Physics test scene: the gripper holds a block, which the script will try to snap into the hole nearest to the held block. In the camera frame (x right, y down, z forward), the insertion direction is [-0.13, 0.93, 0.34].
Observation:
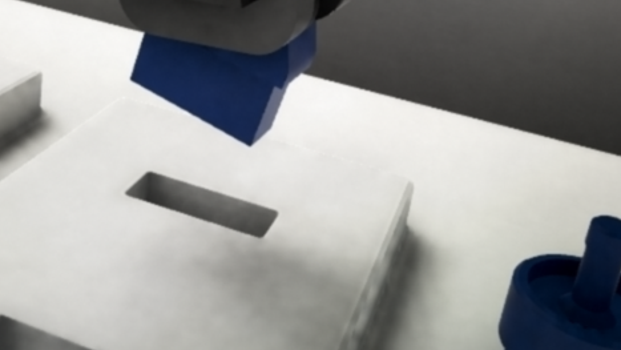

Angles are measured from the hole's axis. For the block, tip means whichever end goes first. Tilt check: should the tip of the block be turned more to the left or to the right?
right
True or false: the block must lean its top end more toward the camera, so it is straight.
False
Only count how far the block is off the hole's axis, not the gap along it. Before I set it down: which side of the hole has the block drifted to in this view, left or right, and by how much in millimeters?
Left, 2.0 millimeters
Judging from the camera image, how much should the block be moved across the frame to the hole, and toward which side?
2.0 mm toward the right
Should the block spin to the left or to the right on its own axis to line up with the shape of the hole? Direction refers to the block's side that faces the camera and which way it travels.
Right
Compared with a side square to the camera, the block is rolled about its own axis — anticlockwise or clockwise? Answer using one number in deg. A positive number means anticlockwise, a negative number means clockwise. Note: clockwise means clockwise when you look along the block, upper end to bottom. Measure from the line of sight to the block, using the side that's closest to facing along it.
-19
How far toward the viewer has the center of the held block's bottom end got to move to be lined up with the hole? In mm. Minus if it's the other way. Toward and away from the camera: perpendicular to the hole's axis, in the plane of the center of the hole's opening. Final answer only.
0.3
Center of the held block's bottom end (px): (200, 104)
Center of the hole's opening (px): (202, 202)
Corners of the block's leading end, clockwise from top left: (129, 79), (154, 65), (271, 128), (250, 147)
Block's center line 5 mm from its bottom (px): (212, 71)
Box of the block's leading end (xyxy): [129, 65, 271, 147]
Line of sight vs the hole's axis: 60 degrees
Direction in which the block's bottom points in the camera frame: [-0.31, 0.86, 0.41]
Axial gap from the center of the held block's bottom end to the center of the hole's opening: 13.9 mm
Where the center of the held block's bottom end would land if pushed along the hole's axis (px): (187, 199)
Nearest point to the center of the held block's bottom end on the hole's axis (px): (215, 107)
